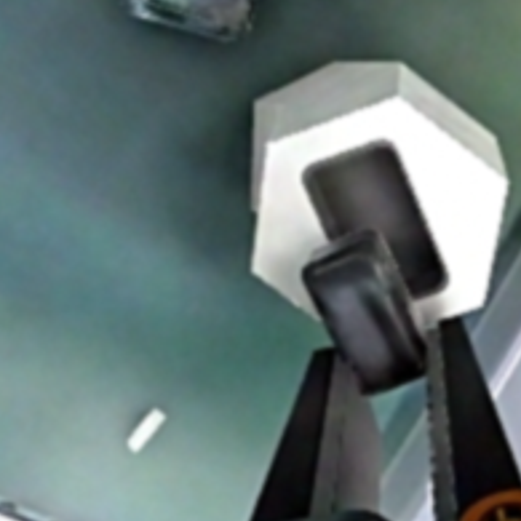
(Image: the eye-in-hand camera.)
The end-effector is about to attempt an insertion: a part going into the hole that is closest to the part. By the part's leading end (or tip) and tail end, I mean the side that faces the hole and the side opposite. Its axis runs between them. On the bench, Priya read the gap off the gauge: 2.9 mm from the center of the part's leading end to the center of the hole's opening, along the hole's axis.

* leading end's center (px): (370, 302)
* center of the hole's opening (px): (376, 230)
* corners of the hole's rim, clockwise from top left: (302, 173), (390, 141), (448, 283), (364, 311)
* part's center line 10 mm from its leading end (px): (367, 319)
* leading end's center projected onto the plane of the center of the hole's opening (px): (371, 295)
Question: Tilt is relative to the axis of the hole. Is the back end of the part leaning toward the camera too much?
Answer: Yes
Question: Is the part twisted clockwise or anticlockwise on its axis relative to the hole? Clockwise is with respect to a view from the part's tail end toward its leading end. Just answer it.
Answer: anticlockwise
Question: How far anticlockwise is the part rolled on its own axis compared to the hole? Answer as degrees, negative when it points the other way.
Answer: 3
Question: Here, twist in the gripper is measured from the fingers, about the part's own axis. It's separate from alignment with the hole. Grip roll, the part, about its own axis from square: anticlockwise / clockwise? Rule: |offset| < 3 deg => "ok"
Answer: anticlockwise
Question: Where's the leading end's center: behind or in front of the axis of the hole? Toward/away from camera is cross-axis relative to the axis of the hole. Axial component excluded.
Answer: behind
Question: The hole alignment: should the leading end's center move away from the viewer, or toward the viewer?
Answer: toward
